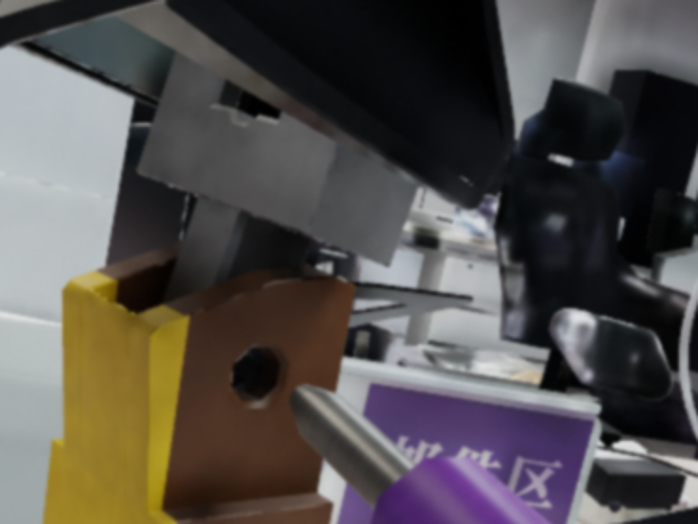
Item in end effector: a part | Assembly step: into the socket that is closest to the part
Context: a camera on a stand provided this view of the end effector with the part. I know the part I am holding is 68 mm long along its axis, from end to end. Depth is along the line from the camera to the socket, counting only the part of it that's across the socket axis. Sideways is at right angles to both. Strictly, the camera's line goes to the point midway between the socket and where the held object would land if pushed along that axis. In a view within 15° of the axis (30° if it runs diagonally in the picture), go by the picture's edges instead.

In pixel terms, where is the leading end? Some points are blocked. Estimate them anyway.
x=301, y=397
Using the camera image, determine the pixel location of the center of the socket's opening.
x=259, y=376
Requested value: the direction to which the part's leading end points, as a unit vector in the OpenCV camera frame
[-0.55, -0.46, 0.70]
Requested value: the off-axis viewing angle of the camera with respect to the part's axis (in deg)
38.4 degrees
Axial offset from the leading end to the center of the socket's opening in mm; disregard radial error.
10 mm
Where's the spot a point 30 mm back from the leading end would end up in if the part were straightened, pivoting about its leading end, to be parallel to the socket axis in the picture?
x=464, y=483
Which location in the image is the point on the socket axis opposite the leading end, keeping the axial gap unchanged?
x=304, y=400
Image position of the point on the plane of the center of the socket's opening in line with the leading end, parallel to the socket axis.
x=256, y=373
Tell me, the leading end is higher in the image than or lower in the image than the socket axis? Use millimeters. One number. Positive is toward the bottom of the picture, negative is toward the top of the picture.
0
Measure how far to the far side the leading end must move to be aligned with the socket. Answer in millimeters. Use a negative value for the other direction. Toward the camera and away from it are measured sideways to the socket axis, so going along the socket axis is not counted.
1
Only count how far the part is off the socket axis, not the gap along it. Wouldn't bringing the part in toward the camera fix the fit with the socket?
No
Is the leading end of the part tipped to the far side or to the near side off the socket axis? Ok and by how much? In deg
Far side, 4.5 degrees
